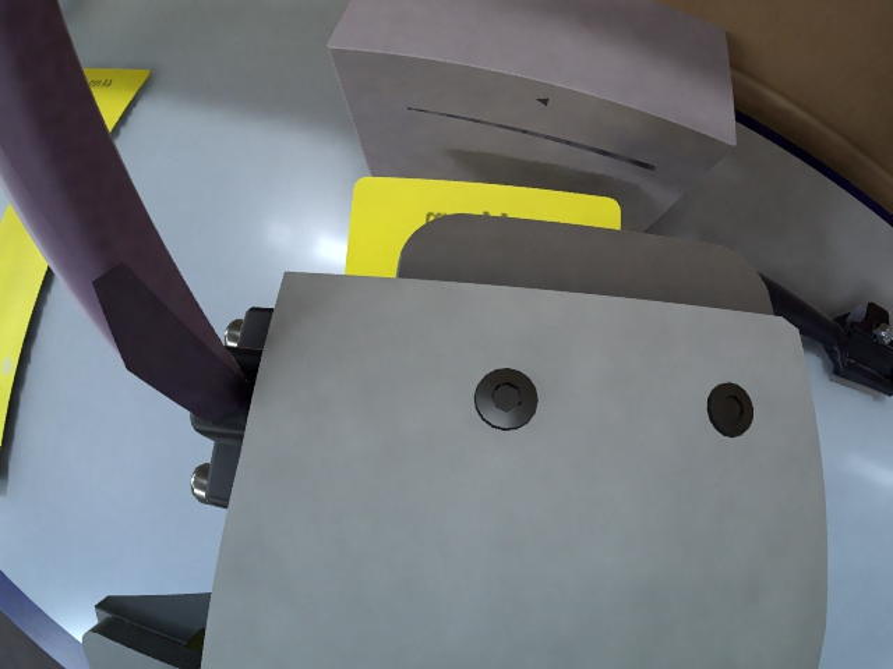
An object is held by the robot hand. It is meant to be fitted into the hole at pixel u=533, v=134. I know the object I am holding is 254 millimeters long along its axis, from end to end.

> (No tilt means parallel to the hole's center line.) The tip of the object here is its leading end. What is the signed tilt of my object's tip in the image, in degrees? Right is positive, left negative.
-9°

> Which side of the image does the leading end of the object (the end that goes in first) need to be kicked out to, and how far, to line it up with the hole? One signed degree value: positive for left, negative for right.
-9°

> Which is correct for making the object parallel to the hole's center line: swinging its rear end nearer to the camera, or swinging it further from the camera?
Nearer

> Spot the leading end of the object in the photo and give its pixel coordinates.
(489, 184)

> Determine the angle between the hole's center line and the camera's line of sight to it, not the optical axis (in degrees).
55 degrees

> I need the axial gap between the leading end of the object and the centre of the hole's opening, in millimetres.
19.7 mm

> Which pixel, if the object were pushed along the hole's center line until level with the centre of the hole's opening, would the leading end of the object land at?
(503, 127)

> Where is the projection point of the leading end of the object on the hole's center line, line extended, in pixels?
(522, 191)
